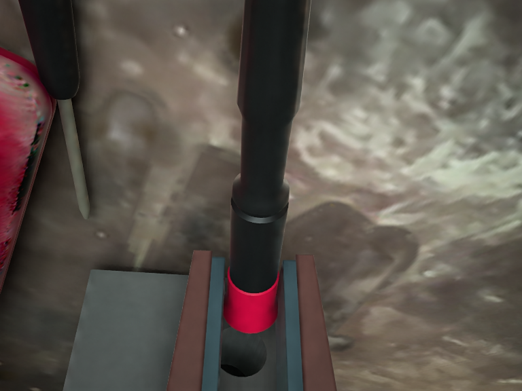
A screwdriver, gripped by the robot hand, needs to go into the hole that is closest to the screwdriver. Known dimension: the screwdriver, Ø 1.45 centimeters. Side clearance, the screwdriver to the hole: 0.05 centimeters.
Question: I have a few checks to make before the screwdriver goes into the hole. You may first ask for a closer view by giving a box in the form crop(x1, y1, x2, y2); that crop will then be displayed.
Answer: crop(90, 70, 410, 390)
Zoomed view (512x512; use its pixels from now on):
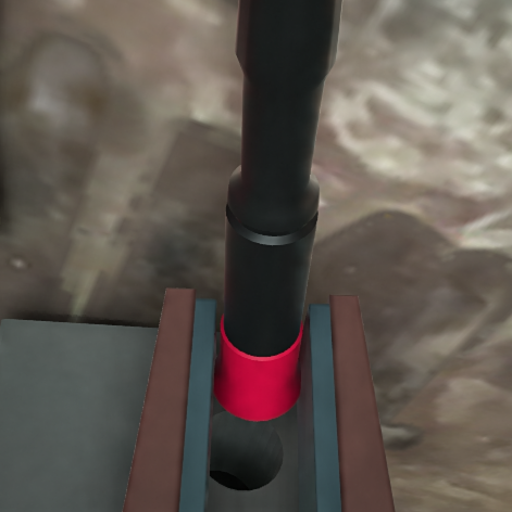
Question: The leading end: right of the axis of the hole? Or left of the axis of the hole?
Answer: Left
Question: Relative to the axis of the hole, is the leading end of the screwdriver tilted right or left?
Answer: Right
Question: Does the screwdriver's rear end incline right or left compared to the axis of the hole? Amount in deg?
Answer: Left, 8°
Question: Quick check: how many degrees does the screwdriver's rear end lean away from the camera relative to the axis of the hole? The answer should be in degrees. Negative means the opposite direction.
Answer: -8
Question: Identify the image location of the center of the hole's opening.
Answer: [240, 448]
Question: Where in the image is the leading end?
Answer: [256, 382]
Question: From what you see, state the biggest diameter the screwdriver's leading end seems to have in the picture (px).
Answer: 92 px
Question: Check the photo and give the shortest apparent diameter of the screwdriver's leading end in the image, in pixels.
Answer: 81 px
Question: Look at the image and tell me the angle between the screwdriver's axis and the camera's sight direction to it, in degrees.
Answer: 31°
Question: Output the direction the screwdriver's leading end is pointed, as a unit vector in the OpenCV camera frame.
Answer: [-0.06, 0.71, 0.70]
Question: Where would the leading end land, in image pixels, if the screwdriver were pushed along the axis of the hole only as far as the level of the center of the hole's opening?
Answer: [231, 447]
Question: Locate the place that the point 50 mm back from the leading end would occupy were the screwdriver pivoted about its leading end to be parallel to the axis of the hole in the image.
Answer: [355, 122]
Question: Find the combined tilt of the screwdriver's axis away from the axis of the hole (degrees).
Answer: 12°
